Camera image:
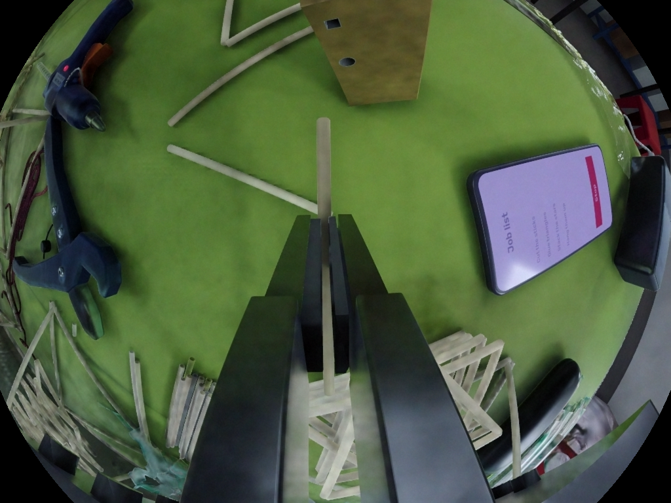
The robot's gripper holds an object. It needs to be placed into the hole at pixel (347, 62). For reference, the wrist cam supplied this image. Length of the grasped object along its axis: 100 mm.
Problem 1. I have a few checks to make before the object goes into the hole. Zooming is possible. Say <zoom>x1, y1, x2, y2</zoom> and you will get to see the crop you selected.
<zoom>230, 0, 490, 260</zoom>
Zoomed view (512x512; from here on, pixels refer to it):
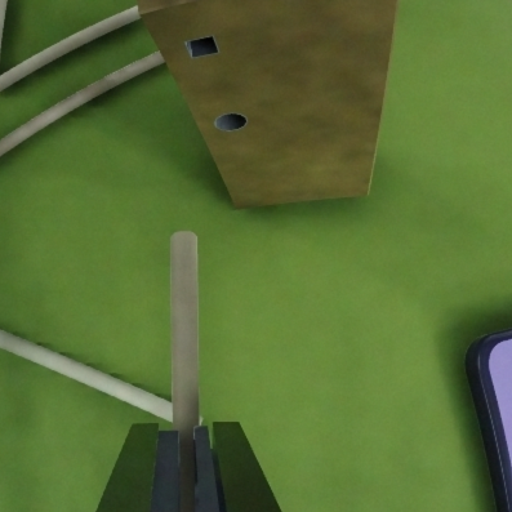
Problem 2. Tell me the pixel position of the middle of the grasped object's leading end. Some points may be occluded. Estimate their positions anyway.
[183, 234]
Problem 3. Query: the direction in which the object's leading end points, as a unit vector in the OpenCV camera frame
[-0.01, -0.98, -0.19]
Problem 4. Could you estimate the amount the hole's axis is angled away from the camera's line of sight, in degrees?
55
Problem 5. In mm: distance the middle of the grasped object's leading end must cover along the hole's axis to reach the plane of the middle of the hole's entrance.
25.5 mm
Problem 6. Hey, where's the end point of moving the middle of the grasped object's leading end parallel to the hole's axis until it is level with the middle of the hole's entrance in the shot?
[171, 110]
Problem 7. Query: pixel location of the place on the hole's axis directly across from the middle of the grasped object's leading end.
[247, 241]
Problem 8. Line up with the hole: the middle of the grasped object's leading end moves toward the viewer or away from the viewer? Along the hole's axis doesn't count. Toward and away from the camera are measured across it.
away
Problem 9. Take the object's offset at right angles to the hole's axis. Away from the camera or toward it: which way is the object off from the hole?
toward
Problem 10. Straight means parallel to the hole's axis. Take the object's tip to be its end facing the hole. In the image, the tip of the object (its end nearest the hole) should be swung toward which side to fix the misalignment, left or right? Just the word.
left
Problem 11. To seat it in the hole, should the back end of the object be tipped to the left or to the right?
right
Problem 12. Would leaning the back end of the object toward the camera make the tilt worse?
No
